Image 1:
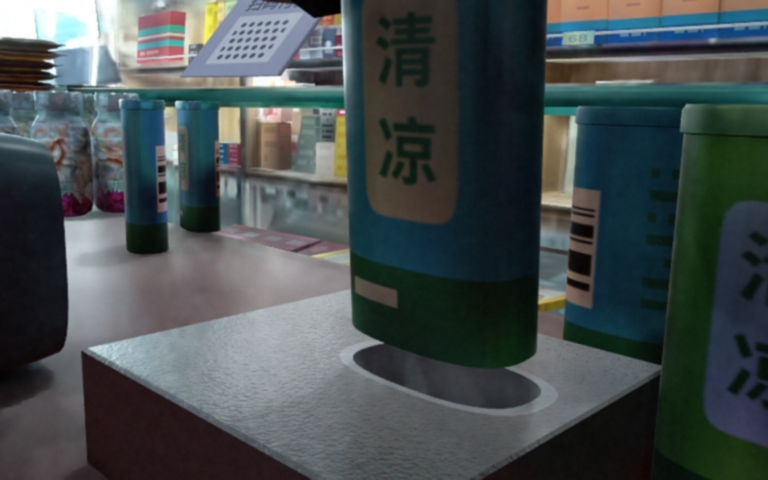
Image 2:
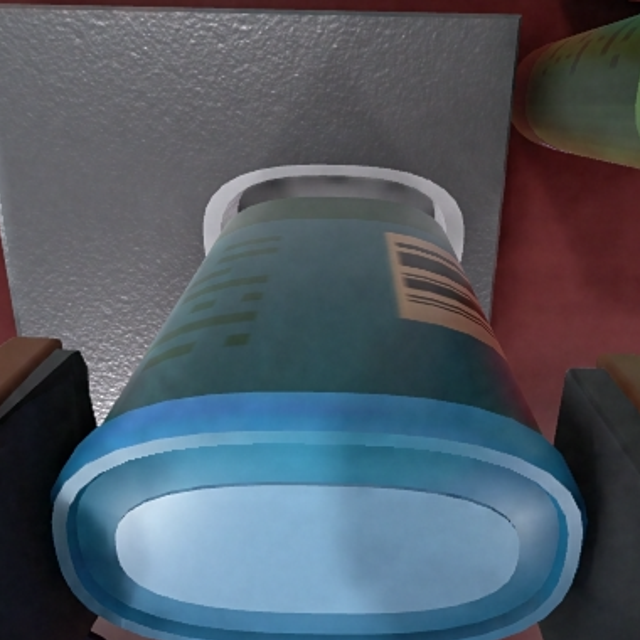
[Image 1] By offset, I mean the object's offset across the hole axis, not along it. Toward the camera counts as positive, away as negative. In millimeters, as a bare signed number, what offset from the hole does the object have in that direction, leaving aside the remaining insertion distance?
2
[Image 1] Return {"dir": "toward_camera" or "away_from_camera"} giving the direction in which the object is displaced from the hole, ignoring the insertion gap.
{"dir": "toward_camera"}
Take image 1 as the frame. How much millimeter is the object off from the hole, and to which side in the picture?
1 mm to the left
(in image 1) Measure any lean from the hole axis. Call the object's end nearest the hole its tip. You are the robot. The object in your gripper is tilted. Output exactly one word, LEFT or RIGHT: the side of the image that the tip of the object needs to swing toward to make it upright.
LEFT
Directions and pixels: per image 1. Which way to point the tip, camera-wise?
Toward the camera.
